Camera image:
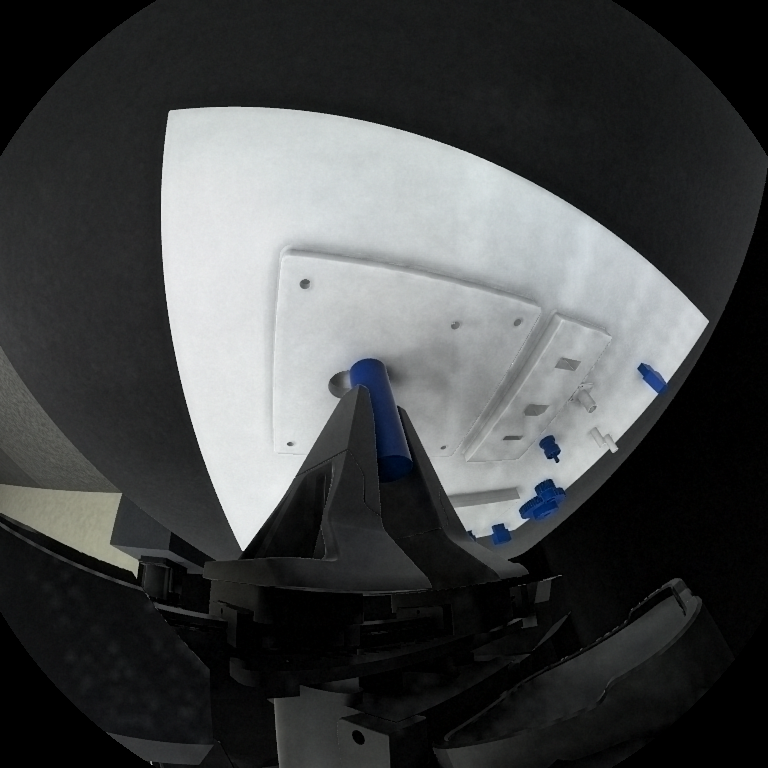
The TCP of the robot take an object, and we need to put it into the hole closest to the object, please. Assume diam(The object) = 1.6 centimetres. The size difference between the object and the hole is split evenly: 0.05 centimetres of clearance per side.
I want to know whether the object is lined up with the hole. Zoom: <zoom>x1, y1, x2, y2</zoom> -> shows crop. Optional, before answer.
<zoom>220, 320, 450, 550</zoom>
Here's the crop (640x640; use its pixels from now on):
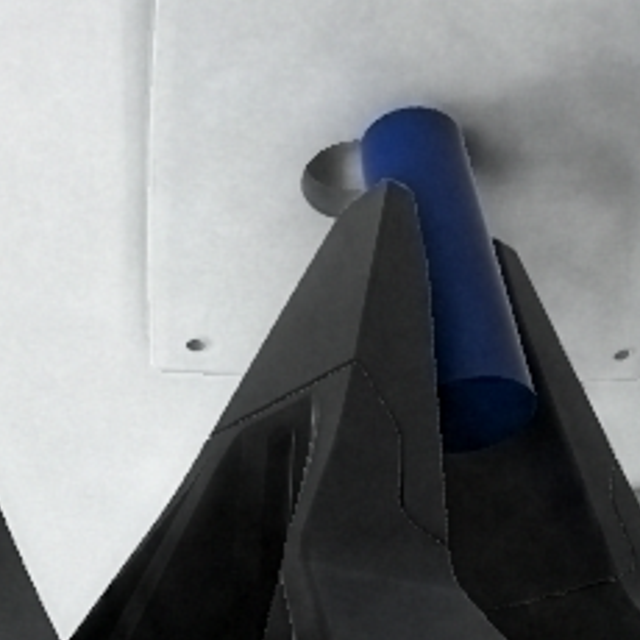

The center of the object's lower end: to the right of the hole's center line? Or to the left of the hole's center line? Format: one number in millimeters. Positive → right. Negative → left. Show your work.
Leading end at (410, 146), hole at (356, 182)
Gap along the axis ≈ 0.4 mm
Pushed straight in, it lands at (410, 144)
Its miss has a component of 59.1 px right
Scale that way ≈ 6.41 px/mm
Offset = 59.1 / 6.41 = 9.2 mm
Final answer: 9.2

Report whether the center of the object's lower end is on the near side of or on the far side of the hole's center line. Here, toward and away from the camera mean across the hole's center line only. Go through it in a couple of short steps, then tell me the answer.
Leading end at (410, 146), hole at (356, 182)
Gap along the axis ≈ 0.4 mm
Pushed straight in, it lands at (410, 144)
Its miss has a component of 29.4 px to the near side
Scale that way ≈ 4.74 px/mm
Offset = 29.4 / 4.74 = 6.2 mm
Final answer: near side

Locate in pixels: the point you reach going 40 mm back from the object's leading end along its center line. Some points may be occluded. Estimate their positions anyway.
(455, 357)

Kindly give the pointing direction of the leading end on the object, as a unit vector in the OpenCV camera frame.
[-0.17, -0.66, 0.73]

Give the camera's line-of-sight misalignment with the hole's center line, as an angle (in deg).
43°

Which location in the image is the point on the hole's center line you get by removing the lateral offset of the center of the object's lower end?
(356, 184)

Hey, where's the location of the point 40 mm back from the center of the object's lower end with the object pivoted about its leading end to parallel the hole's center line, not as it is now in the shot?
(452, 361)
